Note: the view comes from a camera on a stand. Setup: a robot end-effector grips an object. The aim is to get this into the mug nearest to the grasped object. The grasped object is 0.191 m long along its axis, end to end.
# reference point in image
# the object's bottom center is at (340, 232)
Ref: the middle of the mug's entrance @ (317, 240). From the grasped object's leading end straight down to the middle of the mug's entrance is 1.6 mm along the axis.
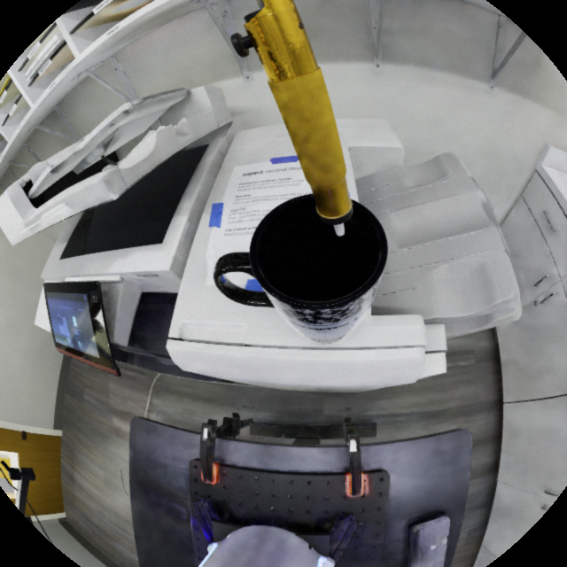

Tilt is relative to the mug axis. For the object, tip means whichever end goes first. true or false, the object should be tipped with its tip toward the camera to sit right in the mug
false

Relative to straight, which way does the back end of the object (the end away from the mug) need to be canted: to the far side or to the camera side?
Camera side

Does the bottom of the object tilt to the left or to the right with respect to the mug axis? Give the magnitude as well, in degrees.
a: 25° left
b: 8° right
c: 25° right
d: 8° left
b

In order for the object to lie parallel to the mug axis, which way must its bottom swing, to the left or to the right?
left

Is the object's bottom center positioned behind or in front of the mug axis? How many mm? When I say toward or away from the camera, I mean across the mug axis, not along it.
3.8 mm behind

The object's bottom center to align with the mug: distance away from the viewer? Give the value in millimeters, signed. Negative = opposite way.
-3.8

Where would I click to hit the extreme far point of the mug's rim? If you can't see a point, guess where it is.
(315, 195)

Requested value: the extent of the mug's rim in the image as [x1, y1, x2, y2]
[255, 195, 382, 302]

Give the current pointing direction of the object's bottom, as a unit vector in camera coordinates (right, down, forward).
[0.33, 0.46, 0.82]

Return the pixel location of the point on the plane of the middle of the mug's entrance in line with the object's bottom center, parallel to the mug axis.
(340, 234)
